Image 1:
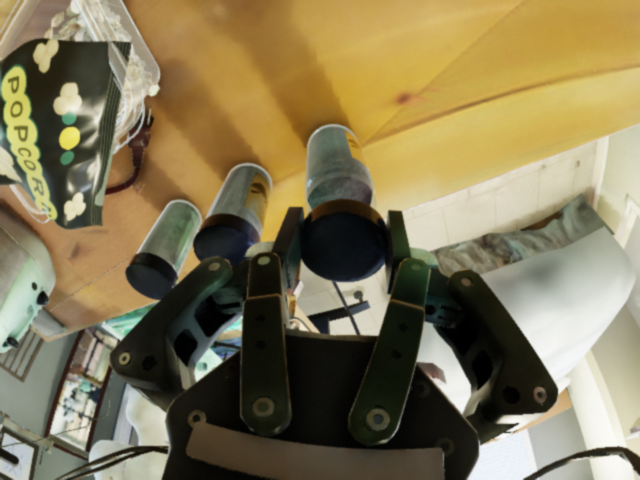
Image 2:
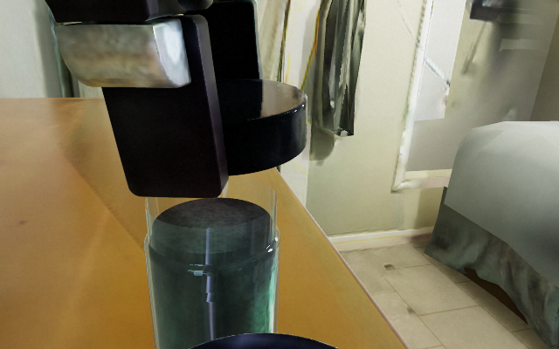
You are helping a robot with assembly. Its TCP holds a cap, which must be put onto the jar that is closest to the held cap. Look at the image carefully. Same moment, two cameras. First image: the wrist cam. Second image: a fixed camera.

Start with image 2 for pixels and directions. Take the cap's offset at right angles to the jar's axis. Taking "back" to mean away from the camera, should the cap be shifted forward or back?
back
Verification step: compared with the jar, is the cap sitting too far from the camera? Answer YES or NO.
NO
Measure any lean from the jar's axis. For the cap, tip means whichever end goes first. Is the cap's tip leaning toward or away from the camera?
It's leaning away from the camera.
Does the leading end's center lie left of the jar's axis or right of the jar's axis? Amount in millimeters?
5.0 mm right
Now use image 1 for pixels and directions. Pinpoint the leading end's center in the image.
(344, 235)
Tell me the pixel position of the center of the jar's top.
(340, 199)
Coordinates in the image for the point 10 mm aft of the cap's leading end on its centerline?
(343, 248)
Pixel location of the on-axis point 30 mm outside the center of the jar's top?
(345, 232)
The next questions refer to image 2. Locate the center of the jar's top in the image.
(213, 221)
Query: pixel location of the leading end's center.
(228, 141)
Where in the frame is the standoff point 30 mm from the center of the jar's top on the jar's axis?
(210, 127)
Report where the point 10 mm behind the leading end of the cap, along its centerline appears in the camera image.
(225, 107)
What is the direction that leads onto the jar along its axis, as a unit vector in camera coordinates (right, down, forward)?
[-0.03, 0.94, 0.35]
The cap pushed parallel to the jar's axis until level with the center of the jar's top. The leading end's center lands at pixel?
(230, 223)
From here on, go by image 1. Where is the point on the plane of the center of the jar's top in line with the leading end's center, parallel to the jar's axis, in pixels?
(340, 207)
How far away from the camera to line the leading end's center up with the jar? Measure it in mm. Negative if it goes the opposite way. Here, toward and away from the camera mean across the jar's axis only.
-5.2
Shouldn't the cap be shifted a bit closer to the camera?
Yes
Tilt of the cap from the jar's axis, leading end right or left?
right
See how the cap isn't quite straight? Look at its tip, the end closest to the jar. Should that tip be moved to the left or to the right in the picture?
Left
